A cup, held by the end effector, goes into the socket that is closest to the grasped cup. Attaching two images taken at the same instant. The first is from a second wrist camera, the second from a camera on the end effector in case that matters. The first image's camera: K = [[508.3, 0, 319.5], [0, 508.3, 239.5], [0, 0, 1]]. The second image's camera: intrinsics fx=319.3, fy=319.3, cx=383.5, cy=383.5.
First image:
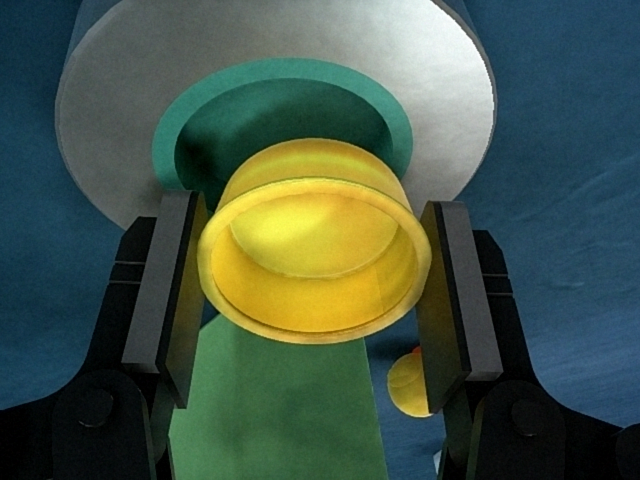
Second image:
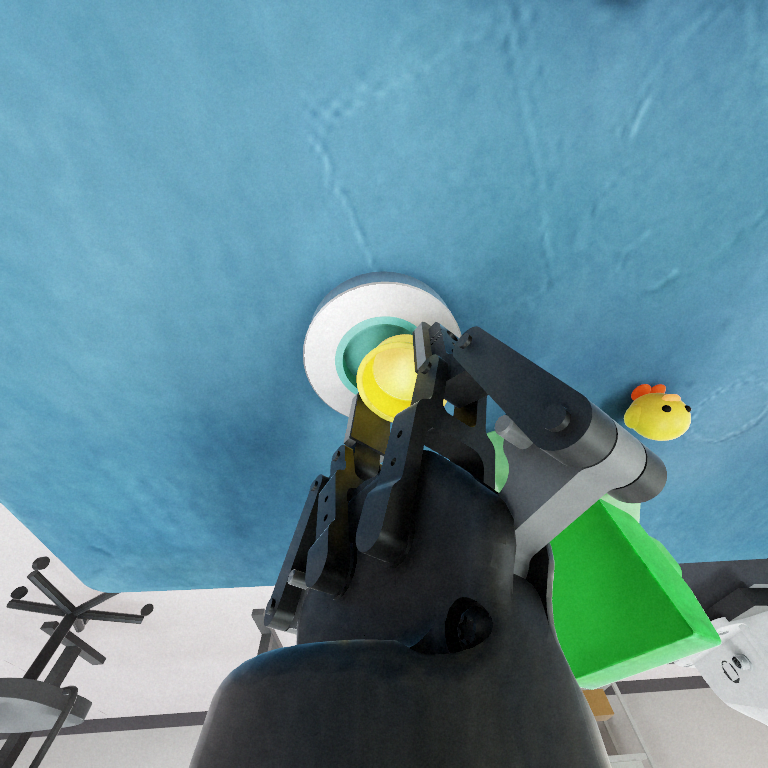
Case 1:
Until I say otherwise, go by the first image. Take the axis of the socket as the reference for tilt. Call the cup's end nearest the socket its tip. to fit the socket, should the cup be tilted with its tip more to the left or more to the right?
left

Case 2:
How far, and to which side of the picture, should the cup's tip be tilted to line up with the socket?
4.8° to the left

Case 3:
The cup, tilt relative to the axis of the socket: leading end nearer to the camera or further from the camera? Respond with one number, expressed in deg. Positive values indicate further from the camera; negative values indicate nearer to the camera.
14.1

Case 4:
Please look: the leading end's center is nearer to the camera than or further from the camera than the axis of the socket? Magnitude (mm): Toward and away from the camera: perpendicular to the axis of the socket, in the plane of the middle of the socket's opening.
further, 11 mm

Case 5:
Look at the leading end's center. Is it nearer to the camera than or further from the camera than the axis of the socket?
further

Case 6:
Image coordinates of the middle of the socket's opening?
(285, 165)

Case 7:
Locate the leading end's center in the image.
(314, 215)

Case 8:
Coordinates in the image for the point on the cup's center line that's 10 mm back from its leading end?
(314, 245)

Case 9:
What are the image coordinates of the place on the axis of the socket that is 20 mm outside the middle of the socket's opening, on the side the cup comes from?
(292, 244)

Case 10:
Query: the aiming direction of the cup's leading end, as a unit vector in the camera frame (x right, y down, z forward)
[-0.01, -0.68, 0.73]

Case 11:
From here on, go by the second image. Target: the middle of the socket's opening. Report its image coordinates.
(384, 362)

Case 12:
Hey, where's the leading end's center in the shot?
(407, 369)

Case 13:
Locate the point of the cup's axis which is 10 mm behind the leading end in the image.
(404, 378)

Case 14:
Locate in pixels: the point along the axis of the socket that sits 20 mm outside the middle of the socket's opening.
(386, 382)

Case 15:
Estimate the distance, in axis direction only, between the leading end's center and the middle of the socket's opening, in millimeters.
5 mm

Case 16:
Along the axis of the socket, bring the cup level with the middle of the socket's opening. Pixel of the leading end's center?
(406, 364)

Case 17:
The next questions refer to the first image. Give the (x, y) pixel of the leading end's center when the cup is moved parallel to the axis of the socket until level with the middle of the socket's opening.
(311, 196)

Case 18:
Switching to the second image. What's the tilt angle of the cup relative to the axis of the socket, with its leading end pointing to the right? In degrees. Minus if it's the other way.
13.9
